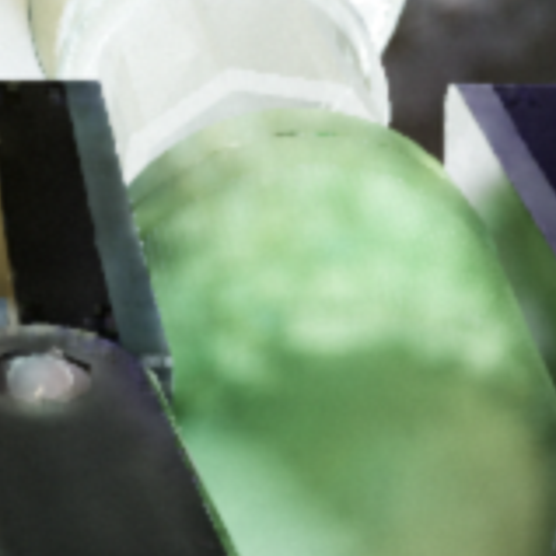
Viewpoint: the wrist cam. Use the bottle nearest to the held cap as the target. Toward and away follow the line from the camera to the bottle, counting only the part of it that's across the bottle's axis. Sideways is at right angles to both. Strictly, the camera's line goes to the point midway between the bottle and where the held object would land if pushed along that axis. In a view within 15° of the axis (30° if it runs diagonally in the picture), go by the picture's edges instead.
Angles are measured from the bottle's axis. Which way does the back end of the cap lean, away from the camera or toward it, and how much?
Away from the camera, 7 degrees.
